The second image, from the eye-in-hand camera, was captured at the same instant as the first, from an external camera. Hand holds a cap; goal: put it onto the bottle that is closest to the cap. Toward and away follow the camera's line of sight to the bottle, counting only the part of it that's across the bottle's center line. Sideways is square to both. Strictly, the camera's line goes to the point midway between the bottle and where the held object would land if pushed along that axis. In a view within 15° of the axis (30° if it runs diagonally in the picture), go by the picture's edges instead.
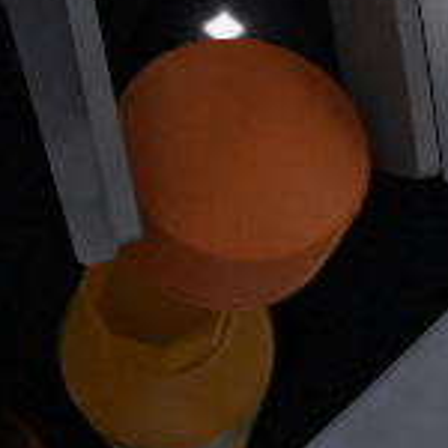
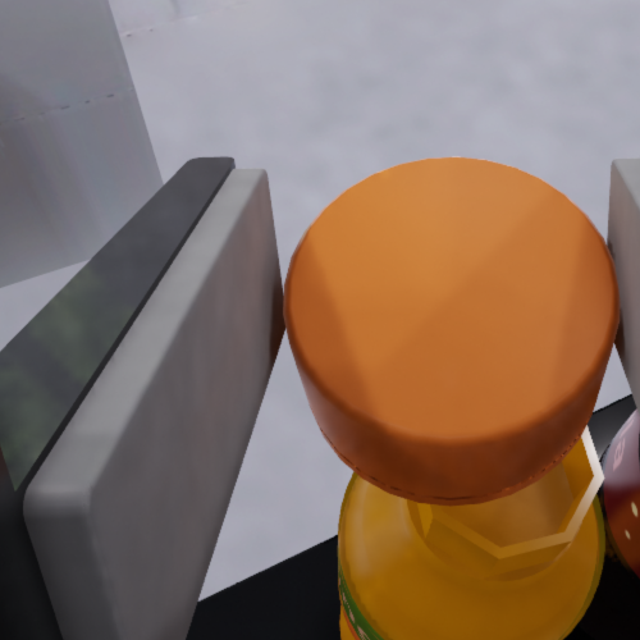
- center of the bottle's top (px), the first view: [155, 282]
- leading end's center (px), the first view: [224, 201]
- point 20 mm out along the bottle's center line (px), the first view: [146, 237]
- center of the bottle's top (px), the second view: [511, 461]
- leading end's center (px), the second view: [454, 363]
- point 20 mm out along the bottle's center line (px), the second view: [538, 410]
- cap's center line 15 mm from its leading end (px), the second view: [453, 296]
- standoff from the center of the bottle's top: 29 mm
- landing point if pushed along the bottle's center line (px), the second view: [430, 448]
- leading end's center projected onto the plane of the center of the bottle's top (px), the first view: [221, 274]

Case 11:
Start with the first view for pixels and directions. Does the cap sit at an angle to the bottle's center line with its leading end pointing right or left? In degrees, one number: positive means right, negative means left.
-7

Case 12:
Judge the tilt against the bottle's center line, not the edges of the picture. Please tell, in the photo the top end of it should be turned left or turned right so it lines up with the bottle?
left

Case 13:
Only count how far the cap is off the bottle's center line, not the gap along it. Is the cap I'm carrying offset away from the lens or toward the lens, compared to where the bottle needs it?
It's offset away from the lens.

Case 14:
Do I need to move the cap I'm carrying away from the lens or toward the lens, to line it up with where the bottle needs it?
I need to move it toward the lens.

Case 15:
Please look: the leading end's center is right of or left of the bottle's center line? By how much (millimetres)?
right, 12 mm

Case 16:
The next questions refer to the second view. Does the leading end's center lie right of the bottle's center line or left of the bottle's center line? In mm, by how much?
left, 11 mm

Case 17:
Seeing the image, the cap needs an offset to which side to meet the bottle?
The right

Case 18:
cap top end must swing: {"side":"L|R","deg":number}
{"side":"R","deg":7}
